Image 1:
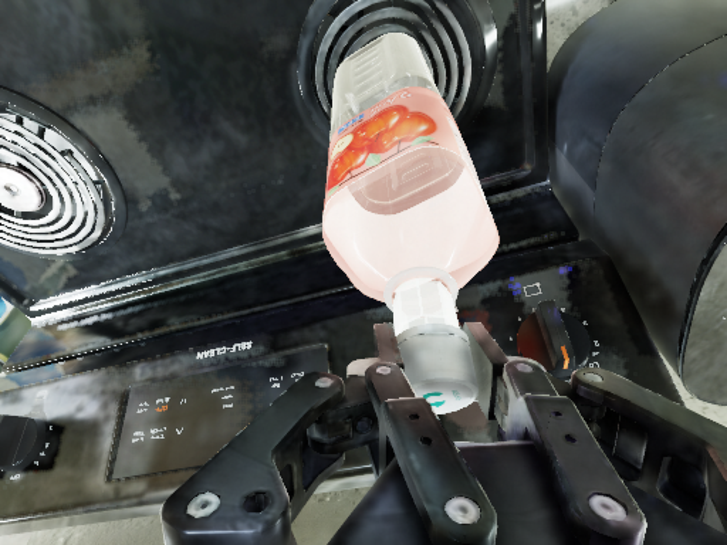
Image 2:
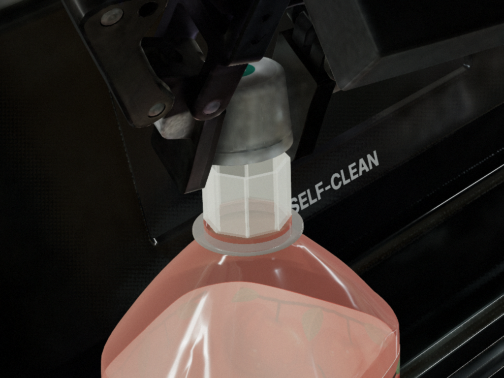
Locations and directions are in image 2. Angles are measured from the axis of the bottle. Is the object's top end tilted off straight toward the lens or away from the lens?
Away from the lens, 3 degrees.
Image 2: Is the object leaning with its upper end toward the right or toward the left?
Its upper end is leaning toward the left.
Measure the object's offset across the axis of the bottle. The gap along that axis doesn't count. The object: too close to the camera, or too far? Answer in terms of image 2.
Too far
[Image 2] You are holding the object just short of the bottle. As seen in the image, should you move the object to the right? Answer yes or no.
Yes
